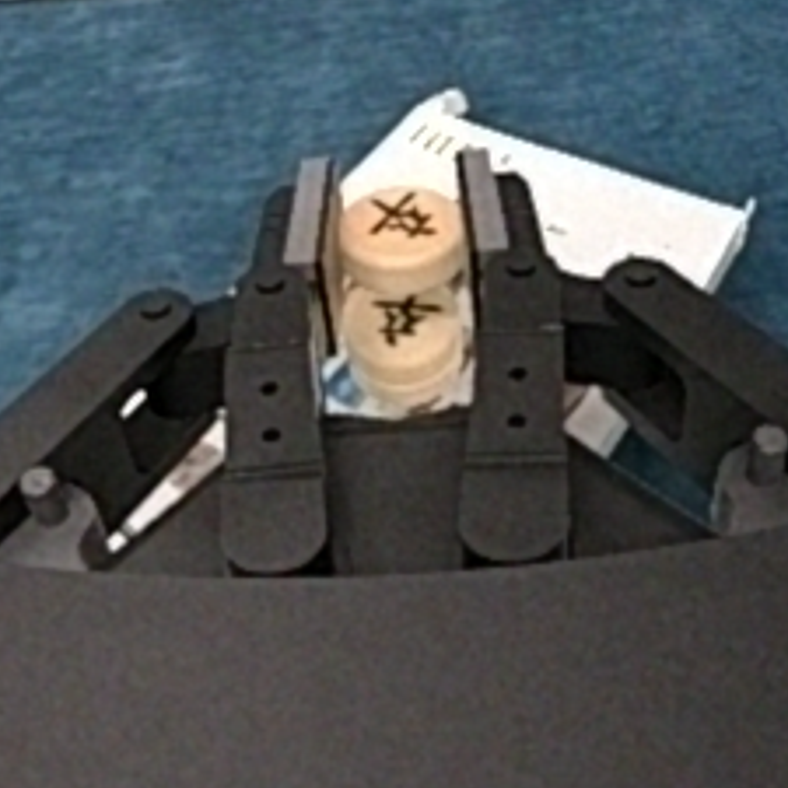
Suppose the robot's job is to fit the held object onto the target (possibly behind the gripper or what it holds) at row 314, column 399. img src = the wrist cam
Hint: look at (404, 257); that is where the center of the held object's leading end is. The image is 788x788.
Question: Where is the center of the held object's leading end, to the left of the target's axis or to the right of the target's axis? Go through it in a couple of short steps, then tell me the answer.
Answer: Leading end at (404, 257), target at (399, 314)
Gap along the axis ≈ 17.2 mm
Pushed straight on, it lands at (409, 305)
Its miss has a component of 11.0 px to the right
Scale that way ≈ 4.74 px/mm
Offset = 11.0 / 4.74 = 2.3 mm
=> right
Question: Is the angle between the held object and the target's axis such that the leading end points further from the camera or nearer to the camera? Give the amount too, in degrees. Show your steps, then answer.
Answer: Leading end at (404, 257)
10 mm back along its center line: (399, 218)
If it were straight, that would be at (400, 226)
The difference has a component of 7.6 px further from the camera
At about 3.91 px/mm, that's 7.6 / 3.91 = 1.9 mm
Its tail end leans asin(1.9 / 10) = 11° that way, so its leading end points nearer to the camera
=> nearer, 11 degrees
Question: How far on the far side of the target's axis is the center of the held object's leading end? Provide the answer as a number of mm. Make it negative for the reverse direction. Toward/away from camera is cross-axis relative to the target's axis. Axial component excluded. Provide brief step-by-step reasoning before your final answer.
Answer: Leading end at (404, 257), target at (399, 314)
Gap along the axis ≈ 17.2 mm
Pushed straight on, it lands at (409, 305)
Its miss has a component of 7.5 px further from the camera
Scale that way ≈ 3.79 px/mm
Offset = 7.5 / 3.79 = 2.0 mm
=> +2.0
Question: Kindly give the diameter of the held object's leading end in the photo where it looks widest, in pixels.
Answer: 127 px
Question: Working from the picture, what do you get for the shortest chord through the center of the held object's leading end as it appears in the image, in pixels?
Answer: 81 px
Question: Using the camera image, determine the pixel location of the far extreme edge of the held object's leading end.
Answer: (398, 218)
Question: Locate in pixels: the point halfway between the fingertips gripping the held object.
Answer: (399, 211)
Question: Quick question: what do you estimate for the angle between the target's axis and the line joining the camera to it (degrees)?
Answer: 35 degrees
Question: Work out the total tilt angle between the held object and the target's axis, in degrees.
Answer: 11 degrees
